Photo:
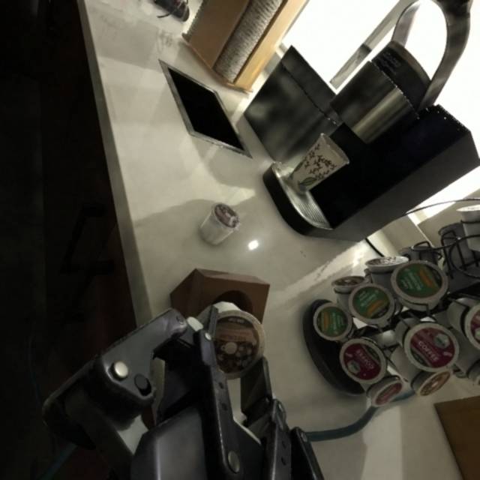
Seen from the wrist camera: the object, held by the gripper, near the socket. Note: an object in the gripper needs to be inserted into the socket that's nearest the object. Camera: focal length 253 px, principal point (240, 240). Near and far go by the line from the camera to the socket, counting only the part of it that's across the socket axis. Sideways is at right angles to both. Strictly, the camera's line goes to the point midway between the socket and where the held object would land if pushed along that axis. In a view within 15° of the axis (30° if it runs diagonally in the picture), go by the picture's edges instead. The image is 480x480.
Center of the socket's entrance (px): (231, 313)
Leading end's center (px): (222, 322)
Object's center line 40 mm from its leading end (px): (230, 342)
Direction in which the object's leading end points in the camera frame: [-0.20, -0.05, 0.98]
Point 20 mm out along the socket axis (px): (240, 322)
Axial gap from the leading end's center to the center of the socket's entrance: 5 mm
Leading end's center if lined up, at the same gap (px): (233, 315)
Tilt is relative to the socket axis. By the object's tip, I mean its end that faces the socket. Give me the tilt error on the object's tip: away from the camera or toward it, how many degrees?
Away from the camera, 11°
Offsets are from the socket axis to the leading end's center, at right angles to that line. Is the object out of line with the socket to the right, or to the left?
left
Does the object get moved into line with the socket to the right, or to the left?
right
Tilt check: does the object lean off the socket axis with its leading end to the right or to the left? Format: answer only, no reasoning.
Right
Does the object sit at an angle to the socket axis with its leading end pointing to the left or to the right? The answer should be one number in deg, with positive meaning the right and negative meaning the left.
7
